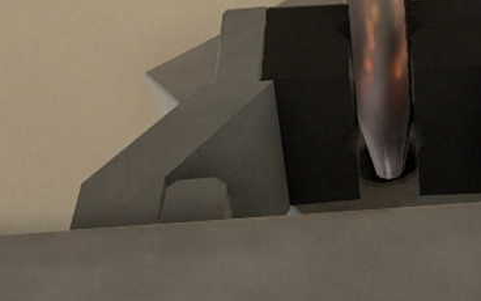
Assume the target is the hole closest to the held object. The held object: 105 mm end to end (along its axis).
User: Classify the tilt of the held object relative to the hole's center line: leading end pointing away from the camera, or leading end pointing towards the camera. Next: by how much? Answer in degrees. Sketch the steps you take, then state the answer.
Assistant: If it were straight, the held object would be seen about 53° from end-on
It's seen about 57° from end-on
Its rear end leans 57 - 53 = 4° away from the camera, so its leading end points towards the camera
Answer: Towards, 4 degrees
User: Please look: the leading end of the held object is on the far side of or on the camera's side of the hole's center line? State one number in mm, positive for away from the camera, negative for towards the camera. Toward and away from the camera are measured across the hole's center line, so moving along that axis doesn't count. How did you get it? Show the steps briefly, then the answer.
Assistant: Leading end at [389, 171], hole at [387, 160]
Gap along the axis ≈ 5.4 mm
Pushed straight in, it lands at [398, 203]
Its miss has a component of 44.7 px towards the camera
Scale that way ≈ 4.63 px/mm
Offset = 44.7 / 4.63 = 9.7 mm
Answer: -9.7
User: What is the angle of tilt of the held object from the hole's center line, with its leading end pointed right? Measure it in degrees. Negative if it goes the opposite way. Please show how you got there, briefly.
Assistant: Leading end at [389, 171]
20 mm back along its center line: [379, 29]
If it were straight, that would be at [354, 39]
The difference has a component of 26.6 px right
At about 8.46 px/mm, that's 26.6 / 8.46 = 3.1 mm
Its rear end leans asin(3.1 / 20) = 9° that way, so its leading end points left
Answer: -9
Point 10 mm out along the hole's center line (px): [371, 101]
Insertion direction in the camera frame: [0.20, 0.82, 0.54]
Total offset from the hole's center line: 9.7 mm
